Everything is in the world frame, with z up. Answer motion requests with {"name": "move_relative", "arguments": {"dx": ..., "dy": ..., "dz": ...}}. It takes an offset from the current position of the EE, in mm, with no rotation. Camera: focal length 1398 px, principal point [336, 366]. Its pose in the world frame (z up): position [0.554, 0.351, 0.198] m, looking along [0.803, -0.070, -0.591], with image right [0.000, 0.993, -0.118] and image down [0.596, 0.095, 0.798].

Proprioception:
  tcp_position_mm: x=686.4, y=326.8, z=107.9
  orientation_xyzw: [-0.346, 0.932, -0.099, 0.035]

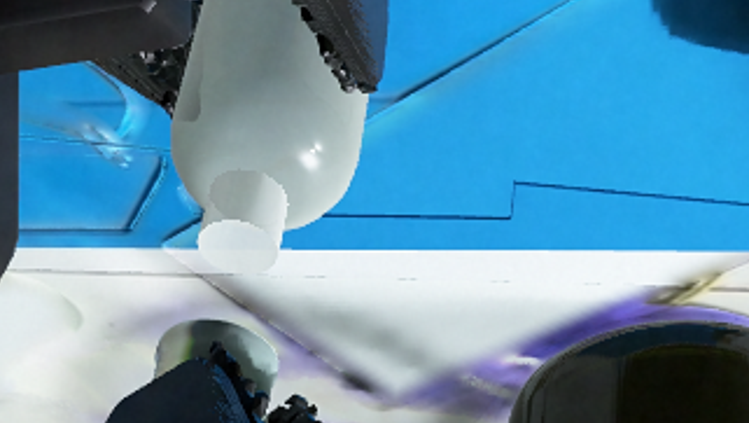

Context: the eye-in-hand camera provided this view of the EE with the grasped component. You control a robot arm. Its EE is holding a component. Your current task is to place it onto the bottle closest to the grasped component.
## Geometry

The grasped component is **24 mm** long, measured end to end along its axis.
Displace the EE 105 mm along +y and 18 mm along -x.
{"name": "move_relative", "arguments": {"dx": -18.0, "dy": 105.0, "dz": 0.0}}

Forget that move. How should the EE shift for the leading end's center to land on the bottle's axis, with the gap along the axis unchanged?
{"name": "move_relative", "arguments": {"dx": 5.2, "dy": -1.4, "dz": 0.0}}
